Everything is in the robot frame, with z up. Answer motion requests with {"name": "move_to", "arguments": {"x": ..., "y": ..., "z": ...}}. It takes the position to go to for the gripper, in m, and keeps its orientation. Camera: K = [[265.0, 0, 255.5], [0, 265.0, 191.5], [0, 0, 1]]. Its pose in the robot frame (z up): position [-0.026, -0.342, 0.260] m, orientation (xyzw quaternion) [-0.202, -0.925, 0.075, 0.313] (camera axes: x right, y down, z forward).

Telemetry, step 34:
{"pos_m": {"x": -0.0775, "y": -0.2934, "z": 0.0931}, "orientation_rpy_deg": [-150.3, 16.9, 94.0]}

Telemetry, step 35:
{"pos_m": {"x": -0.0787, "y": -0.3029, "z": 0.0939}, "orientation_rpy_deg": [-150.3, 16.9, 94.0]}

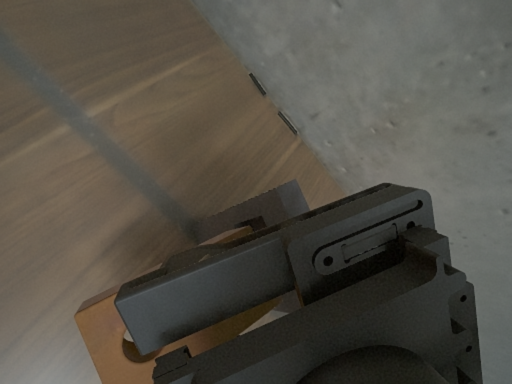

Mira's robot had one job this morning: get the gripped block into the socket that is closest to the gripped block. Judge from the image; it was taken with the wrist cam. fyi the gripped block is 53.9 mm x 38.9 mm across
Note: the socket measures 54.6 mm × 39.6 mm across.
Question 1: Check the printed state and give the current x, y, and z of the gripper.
{"x": -0.0787, "y": -0.3029, "z": 0.0939}

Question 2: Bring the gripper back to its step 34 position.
{"name": "move_to", "arguments": {"x": -0.0775, "y": -0.2934, "z": 0.0931}}
